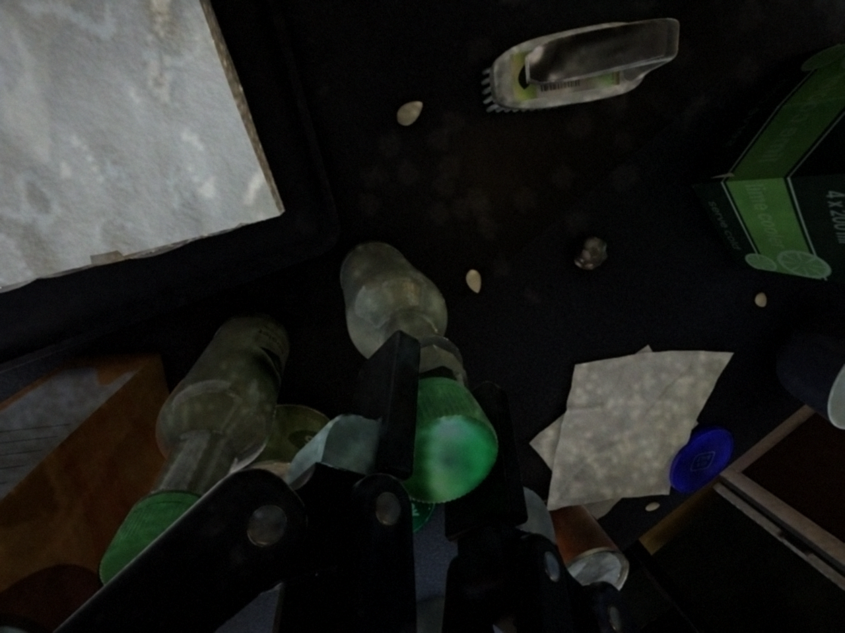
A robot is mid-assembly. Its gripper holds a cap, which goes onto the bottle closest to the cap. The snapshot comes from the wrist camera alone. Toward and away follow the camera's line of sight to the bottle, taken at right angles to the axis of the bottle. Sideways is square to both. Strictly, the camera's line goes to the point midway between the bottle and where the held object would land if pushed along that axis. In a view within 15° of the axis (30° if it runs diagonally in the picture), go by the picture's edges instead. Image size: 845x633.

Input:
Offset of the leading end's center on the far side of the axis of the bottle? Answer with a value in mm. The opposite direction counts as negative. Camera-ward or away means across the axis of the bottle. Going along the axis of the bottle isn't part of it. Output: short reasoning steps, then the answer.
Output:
Leading end at (429, 420), bottle at (437, 392)
Gap along the axis ≈ 13.6 mm
Pushed straight on, it lands at (417, 393)
Its miss has a component of 8.4 px closer to the camera
Scale that way ≈ 2.78 px/mm
Offset = 8.4 / 2.78 = 3.0 mm
Answer: -3.0
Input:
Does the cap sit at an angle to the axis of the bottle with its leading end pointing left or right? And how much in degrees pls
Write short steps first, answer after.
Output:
Leading end at (429, 420)
10 mm back along its center line: (440, 445)
If it were straight, that would be at (440, 444)
The difference has a component of 0.4 px left
At about 4.19 px/mm, that's 0.4 / 4.19 = 0.1 mm
Its rear end leans asin(0.1 / 10) = 1° that way, so its leading end points right
Answer: Right, 1°
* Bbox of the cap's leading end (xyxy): [380, 376, 475, 459]
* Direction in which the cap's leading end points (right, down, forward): [-0.24, -0.35, 0.91]
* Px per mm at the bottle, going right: 3.3
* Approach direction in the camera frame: [-0.24, -0.33, 0.91]
